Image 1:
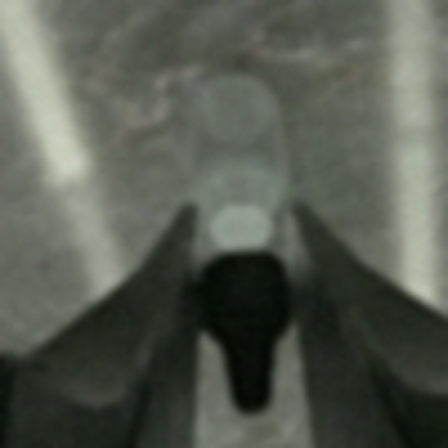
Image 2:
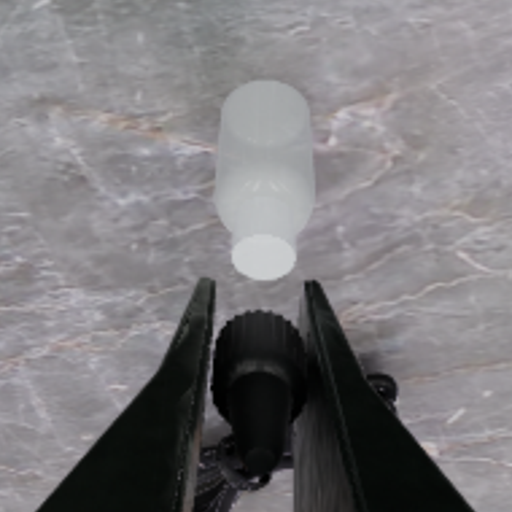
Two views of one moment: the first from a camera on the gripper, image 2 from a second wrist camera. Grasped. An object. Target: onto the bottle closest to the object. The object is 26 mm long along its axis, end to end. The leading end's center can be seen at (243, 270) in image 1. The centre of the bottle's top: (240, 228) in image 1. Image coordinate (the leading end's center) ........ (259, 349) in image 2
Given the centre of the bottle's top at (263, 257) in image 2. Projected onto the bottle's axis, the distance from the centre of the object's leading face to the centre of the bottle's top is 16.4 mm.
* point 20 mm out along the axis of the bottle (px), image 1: (244, 302)
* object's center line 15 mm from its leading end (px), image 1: (248, 350)
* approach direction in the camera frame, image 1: [-0.06, -0.63, 0.78]
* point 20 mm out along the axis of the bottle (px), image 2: (262, 352)
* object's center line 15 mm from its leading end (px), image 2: (259, 410)
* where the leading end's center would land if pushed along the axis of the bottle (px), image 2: (260, 273)
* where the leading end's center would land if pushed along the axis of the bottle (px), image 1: (241, 211)

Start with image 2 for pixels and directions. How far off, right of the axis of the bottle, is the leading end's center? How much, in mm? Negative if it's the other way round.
-0.5

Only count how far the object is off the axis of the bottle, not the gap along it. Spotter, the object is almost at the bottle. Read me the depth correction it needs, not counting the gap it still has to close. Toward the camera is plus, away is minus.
+4.1 mm

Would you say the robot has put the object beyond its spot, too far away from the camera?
Yes

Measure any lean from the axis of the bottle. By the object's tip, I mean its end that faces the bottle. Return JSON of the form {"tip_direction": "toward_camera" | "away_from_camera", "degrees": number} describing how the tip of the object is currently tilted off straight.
{"tip_direction": "away_from_camera", "degrees": 19}

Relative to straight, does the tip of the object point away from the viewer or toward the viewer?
away
